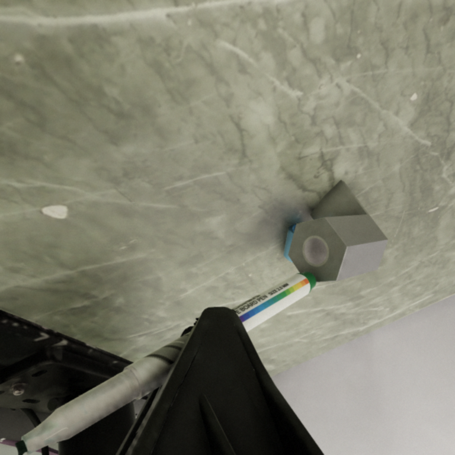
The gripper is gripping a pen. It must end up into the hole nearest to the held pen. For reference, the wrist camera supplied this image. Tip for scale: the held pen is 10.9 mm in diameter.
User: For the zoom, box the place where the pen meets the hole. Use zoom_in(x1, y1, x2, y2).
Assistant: zoom_in(220, 220, 360, 360)
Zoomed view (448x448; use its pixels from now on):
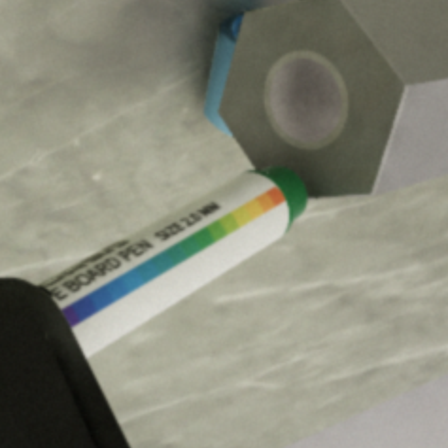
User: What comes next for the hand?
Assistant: Tilt the pen's rear end 9 degrees toward the top of the picture, pivoting on its leading end. Move the pen 12.9 mm toward the top of the picture and 6.6 mm nearer to the camera. Then push it straight in.
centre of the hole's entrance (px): (304, 100)
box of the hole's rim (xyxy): [270, 58, 341, 141]
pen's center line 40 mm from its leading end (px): (121, 286)
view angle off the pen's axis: 37 degrees
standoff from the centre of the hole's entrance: 1.9 mm
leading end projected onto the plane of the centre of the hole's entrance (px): (290, 190)
